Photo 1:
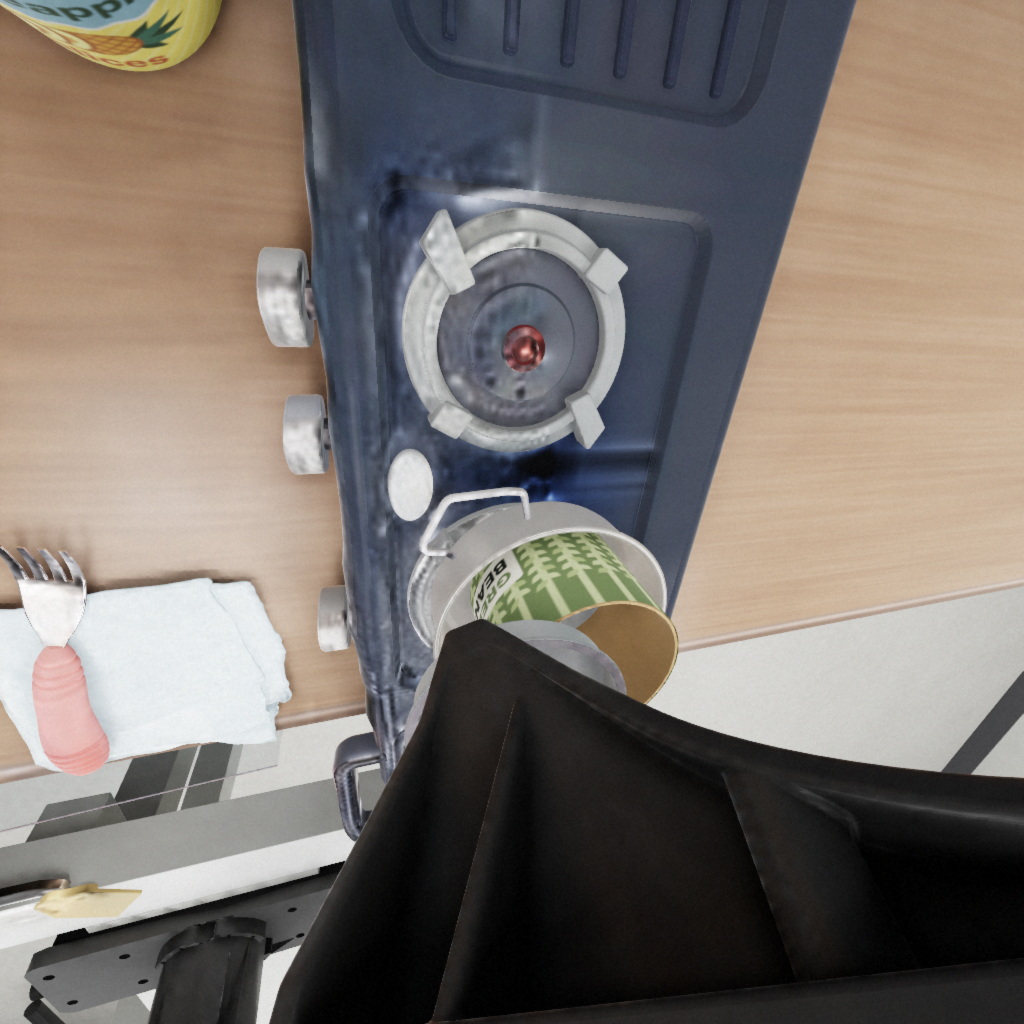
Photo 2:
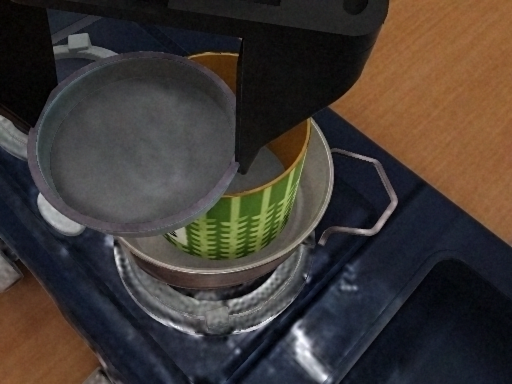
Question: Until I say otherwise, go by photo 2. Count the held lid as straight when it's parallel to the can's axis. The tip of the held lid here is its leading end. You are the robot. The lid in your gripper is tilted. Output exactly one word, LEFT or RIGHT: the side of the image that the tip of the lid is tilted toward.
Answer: RIGHT
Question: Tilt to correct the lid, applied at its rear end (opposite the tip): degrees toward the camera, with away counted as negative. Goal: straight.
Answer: -2°
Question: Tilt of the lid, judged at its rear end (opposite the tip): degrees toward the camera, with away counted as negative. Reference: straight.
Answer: 2°
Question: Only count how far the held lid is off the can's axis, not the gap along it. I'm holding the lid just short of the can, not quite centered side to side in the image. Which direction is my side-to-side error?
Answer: Leftward.
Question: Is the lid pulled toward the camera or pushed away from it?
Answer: pulled
